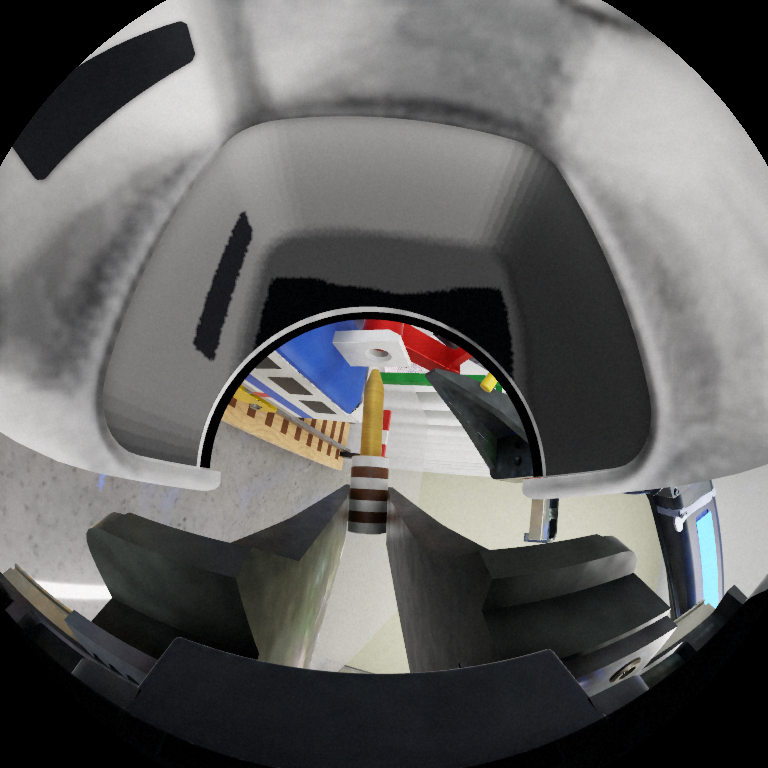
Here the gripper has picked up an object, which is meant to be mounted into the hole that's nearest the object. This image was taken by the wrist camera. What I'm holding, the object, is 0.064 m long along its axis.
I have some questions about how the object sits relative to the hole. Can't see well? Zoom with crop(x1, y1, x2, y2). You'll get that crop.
crop(300, 320, 430, 450)
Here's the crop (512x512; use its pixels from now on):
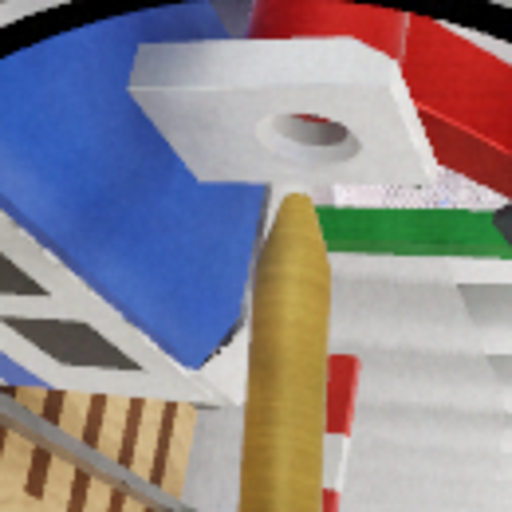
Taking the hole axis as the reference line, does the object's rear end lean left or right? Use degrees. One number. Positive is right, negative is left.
8
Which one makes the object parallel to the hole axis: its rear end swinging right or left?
Left
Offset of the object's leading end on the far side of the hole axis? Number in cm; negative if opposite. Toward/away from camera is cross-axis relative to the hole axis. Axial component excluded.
-0.21
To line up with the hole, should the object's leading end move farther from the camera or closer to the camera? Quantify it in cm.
Farther, 0.21 cm
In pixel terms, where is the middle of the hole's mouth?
(308, 138)
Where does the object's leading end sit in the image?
(297, 199)
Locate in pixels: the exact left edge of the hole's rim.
(262, 128)
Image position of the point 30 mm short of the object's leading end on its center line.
(280, 486)
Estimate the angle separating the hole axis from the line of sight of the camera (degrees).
63°
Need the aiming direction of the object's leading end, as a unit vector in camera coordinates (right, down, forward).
[0.04, -0.93, 0.37]
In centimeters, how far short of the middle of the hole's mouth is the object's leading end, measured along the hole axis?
0.83 cm
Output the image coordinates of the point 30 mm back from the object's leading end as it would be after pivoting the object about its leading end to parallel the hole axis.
(239, 481)
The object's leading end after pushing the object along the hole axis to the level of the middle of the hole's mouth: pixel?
(311, 129)
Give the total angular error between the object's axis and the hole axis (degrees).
8°
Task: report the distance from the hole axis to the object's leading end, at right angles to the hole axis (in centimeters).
0.21 cm
